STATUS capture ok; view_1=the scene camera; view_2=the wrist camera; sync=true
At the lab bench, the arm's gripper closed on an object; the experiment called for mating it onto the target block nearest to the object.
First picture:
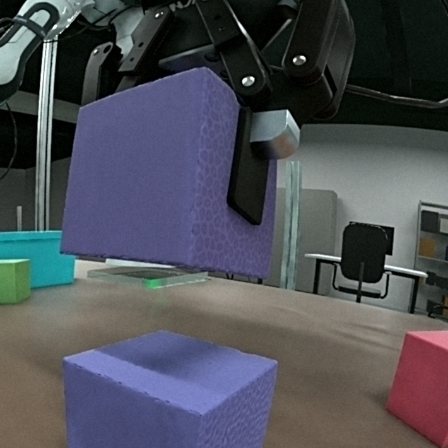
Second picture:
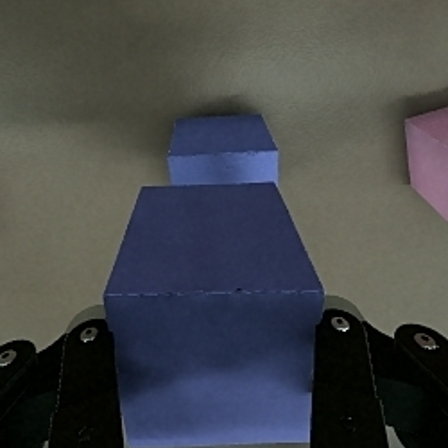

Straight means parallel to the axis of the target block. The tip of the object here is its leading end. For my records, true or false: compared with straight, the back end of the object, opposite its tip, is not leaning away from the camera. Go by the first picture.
False

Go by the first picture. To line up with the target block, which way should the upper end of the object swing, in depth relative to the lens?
Toward the lens

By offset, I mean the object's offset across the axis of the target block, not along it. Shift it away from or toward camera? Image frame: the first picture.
Toward

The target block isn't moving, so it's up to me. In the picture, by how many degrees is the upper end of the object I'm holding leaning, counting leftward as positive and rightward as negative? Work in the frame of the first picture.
-4°

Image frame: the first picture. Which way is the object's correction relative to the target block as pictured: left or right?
Right

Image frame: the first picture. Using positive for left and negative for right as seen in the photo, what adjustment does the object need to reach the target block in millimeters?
-5.3 mm

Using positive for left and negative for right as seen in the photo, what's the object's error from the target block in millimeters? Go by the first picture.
+5.3 mm
